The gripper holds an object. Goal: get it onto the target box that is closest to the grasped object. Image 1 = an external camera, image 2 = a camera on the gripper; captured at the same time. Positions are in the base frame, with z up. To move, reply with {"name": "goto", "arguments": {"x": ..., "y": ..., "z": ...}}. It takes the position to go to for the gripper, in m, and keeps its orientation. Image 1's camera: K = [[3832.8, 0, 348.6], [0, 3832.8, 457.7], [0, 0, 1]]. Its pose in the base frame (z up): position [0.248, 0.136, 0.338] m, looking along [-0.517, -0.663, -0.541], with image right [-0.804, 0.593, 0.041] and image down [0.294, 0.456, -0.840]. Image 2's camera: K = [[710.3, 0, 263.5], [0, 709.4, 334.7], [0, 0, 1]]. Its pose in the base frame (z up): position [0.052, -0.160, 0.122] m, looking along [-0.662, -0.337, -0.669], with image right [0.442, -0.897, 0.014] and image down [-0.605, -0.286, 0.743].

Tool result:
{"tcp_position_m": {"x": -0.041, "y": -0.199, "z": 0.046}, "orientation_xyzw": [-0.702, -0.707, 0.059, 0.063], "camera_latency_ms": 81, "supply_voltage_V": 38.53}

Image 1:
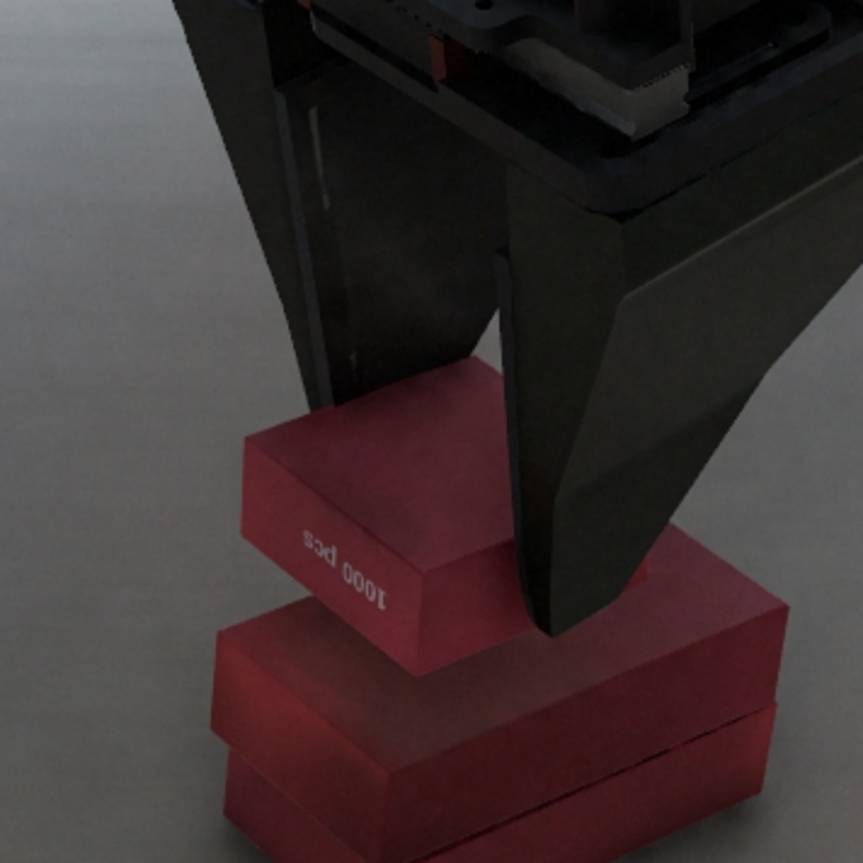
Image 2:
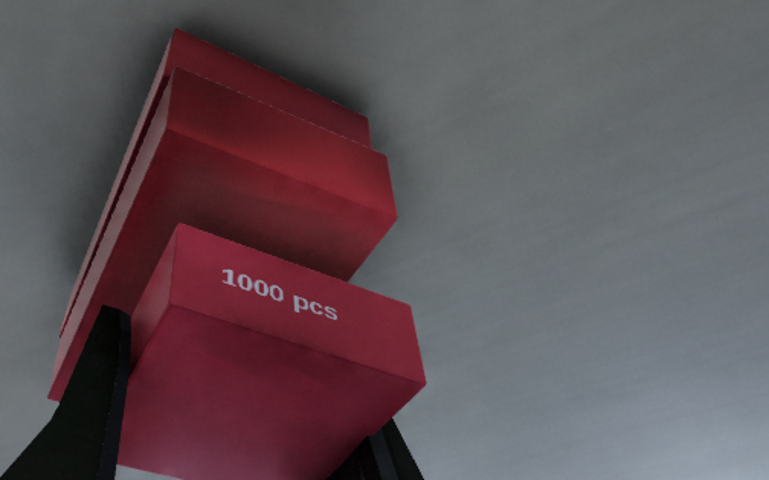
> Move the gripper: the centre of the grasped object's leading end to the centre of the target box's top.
{"name": "goto", "arguments": {"x": -0.048, "y": -0.193, "z": 0.037}}
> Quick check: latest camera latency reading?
81 ms
